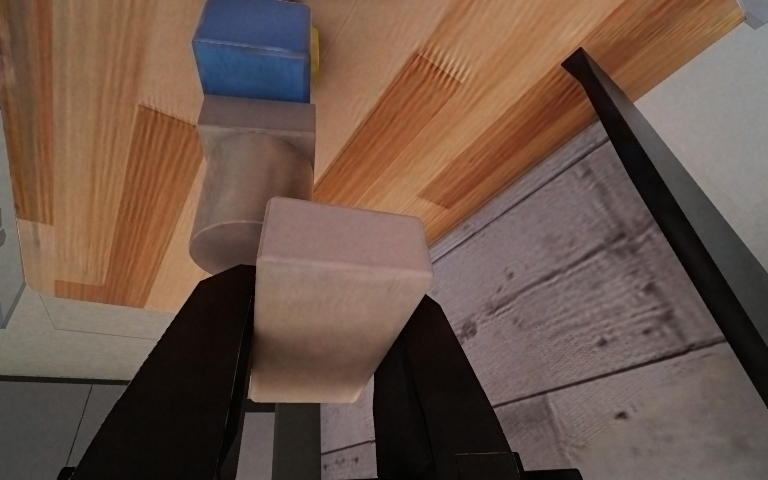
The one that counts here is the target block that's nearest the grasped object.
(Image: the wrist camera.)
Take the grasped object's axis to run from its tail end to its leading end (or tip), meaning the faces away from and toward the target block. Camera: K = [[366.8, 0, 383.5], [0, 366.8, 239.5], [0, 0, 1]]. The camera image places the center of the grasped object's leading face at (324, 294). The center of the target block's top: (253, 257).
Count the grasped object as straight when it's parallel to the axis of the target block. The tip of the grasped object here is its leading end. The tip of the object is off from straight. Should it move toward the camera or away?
toward
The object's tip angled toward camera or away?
away
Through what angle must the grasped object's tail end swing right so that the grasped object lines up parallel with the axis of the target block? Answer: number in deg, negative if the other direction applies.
2.9
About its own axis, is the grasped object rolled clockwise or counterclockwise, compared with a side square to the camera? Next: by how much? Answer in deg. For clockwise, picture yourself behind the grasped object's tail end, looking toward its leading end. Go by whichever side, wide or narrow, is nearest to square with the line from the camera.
8.2° clockwise
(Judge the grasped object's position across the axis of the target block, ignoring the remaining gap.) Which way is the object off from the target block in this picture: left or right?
right
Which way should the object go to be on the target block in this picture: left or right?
left
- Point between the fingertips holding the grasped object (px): (323, 304)
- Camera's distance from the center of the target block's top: 9.7 cm
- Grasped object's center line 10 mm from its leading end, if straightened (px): (324, 334)
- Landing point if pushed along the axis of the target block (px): (323, 256)
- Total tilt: 7.2°
